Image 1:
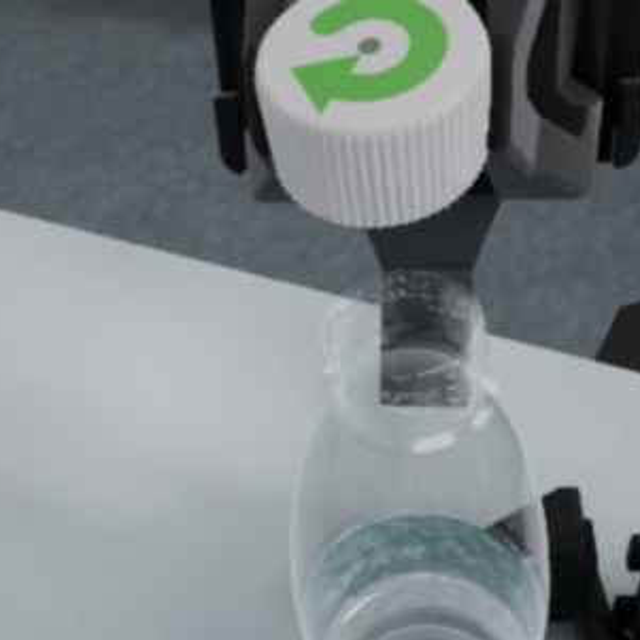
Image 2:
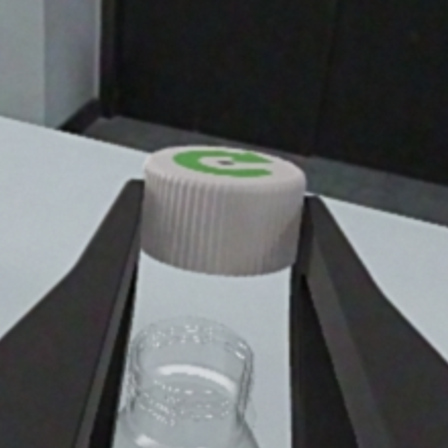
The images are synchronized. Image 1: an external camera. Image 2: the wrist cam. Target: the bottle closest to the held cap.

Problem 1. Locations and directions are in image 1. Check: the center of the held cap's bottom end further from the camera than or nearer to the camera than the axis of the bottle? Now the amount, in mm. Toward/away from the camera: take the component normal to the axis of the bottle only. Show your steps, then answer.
Image 1: lower end at (380, 144), bottle at (402, 320)
Image 2: lower end at (216, 246), bottle at (192, 352)
Let g be the gap along the axis, d the offset away from image 1's camera, and s the offset to the right in image 1
s ≈ -1.6 mm
In image 1 it looks 25.9 mm out along the axis: 0.73 g + 0.68 d = 25.9
In image 2 it looks 21.1 mm out along the axis: 0.77 g - 0.62 d - 0.12 s = 21.1
Solving: g = 31.0 mm, d = 4.8 mm
Final answer: further, 4.8 mm

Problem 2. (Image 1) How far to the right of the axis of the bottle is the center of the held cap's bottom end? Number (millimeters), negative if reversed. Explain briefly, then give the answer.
Lower end at (380, 144), bottle at (402, 320)
Gap along the axis ≈ 30.8 mm
Pushed straight on, it lands at (392, 302)
Its miss has a component of 9.2 px to the left
Scale that way ≈ 5.83 px/mm
Offset = 9.2 / 5.83 = 1.6 mm
Final answer: -1.6

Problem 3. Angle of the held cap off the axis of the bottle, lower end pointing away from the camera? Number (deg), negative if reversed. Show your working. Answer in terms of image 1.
If it were straight, the held cap would be seen about 58° from end-on
It's seen about 46° from end-on
Its top leans 58 - 46 = 12° nearer to the camera, so its lower end points further from the camera
Final answer: +12
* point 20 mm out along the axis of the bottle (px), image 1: (396, 224)
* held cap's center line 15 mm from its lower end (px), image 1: (370, 59)
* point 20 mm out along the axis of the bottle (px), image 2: (200, 278)
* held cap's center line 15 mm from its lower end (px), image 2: (224, 173)
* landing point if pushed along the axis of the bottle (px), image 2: (201, 367)

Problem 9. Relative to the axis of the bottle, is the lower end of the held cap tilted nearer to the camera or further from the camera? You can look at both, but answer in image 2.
nearer

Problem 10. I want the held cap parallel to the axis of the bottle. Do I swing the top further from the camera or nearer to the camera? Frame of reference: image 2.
nearer
